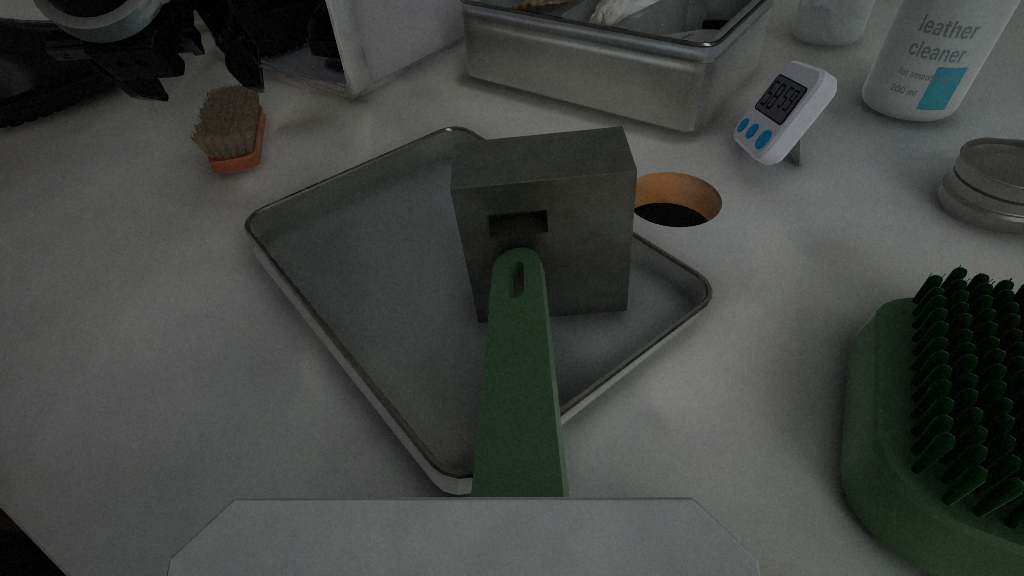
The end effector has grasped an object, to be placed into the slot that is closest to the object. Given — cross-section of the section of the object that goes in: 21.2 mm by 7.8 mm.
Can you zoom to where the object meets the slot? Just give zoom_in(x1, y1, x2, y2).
zoom_in(410, 140, 680, 410)
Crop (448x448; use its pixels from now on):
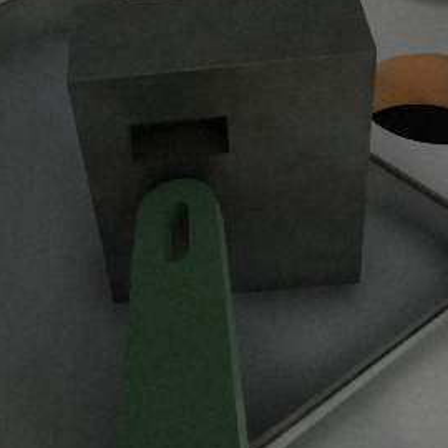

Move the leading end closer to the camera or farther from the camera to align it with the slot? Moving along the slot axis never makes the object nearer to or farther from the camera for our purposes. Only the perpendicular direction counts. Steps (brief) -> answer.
Leading end at (179, 188), slot at (178, 139)
Gap along the axis ≈ 2.3 mm
Pushed straight in, it lands at (179, 183)
Its miss has a component of 43.9 px farther from the camera
Scale that way ≈ 2.99 px/mm
Offset = 43.9 / 2.99 = 14.7 mm
Answer: Closer

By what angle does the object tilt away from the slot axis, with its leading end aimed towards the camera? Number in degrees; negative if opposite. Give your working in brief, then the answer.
Leading end at (179, 188)
50 mm back along its center line: (180, 346)
If it were straight, that would be at (186, 334)
The difference has a component of 12.4 px farther from the camera
At about 2.82 px/mm, that's 12.4 / 2.82 = 4.4 mm
Its back end leans asin(4.4 / 50) = 5° that way, so its leading end points closer to the camera
Answer: 5

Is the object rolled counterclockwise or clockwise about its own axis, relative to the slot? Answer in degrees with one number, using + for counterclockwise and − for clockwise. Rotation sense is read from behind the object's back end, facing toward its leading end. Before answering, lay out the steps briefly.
Across its leading end, its midline runs from (160, 192) to (199, 185)
Matched to the slot, that would run from (159, 190) to (199, 187)
So it's rolled about 11° counterclockwise
Answer: 11

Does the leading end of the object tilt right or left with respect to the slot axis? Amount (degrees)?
2° right

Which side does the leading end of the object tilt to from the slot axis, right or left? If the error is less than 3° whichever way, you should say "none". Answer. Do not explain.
none

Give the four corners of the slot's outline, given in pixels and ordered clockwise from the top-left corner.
(125, 124), (227, 115), (230, 153), (131, 162)

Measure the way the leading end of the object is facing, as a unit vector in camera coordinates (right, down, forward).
[0.00, -0.76, 0.65]

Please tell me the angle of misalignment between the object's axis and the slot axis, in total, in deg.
5
